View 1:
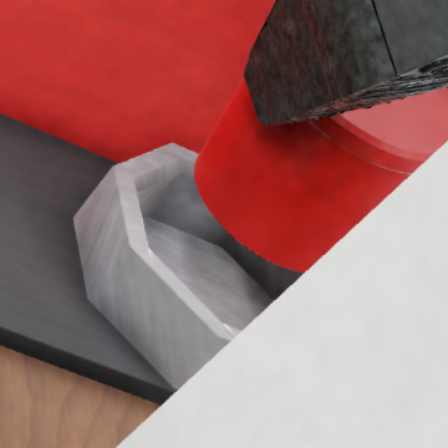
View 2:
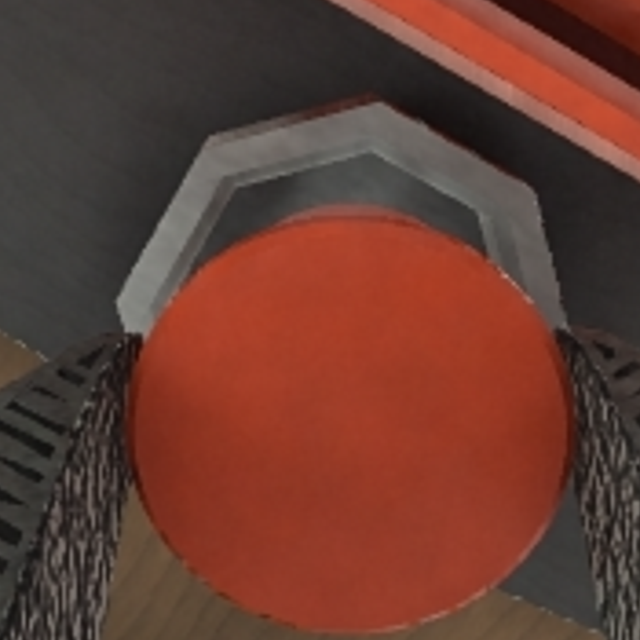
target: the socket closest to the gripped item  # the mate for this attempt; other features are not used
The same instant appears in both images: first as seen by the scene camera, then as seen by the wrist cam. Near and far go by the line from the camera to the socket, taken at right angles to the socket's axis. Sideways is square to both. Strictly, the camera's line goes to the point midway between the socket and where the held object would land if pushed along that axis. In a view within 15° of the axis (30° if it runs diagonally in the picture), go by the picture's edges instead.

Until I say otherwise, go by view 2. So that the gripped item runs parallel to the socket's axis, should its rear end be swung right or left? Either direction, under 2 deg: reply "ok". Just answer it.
right
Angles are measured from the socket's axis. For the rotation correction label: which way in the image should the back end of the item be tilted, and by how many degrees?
Right, 3°
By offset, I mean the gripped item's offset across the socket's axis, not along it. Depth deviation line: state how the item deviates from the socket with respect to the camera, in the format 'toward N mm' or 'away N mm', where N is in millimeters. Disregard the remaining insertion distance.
toward 2.0 mm
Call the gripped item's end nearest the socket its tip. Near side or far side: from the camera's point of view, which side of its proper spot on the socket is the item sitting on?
Near side
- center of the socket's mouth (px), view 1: [243, 254]
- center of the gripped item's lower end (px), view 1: [268, 208]
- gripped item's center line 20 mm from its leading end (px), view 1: [328, 131]
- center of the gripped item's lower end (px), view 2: [350, 338]
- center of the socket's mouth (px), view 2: [346, 331]
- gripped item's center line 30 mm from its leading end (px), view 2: [350, 429]
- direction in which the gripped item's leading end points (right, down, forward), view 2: [-0.01, -0.02, 1.00]
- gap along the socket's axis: 0.0103 m
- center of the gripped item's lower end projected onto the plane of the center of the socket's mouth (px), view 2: [345, 316]
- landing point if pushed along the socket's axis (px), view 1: [236, 246]
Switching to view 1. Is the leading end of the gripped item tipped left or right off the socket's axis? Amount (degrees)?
right, 1 deg
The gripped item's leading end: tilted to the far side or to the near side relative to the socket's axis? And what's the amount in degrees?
far side, 3 deg
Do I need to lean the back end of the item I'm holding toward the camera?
No.
